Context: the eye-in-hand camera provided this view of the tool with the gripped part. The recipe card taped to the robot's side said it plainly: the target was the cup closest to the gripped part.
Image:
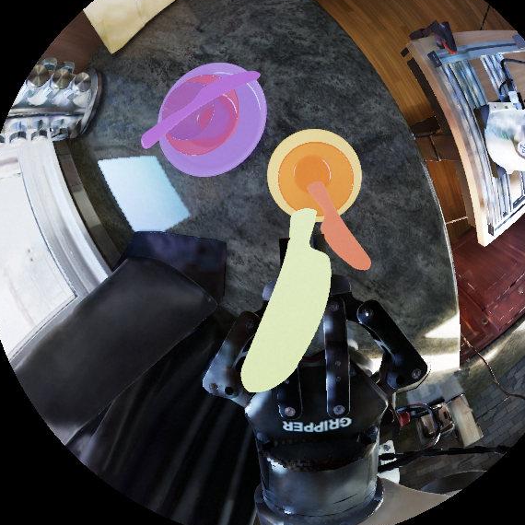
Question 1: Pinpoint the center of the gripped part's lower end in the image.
(305, 210)

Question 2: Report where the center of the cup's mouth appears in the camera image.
(316, 179)

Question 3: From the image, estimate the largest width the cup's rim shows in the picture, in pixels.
73 px

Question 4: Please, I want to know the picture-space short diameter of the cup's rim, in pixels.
71 px

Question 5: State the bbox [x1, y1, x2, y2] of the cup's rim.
[279, 143, 352, 215]

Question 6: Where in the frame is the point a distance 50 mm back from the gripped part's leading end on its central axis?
(302, 225)

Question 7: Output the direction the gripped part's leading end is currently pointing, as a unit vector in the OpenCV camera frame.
[0.11, -0.34, 0.93]

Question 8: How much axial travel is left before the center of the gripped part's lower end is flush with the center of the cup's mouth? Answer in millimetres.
Hard to tell when looking along the axis: probably 0 to 21 mm. A side view would help.

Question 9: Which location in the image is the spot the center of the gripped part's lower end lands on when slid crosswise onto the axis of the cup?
(317, 181)

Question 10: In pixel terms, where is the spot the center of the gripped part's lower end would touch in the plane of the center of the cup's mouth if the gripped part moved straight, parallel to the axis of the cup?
(304, 207)

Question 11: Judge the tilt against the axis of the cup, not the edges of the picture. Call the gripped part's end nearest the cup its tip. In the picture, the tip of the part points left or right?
right

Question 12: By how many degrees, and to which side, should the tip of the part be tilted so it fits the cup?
4° to the left

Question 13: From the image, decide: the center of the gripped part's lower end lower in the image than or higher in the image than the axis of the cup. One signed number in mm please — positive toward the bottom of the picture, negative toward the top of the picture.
28.4

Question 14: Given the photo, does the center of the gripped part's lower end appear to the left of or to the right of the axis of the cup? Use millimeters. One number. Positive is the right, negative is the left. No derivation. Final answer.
-11.0

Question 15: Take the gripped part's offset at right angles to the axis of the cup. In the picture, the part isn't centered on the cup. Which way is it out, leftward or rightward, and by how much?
Leftward, 11.0 mm

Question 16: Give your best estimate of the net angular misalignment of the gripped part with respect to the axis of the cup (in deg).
4°
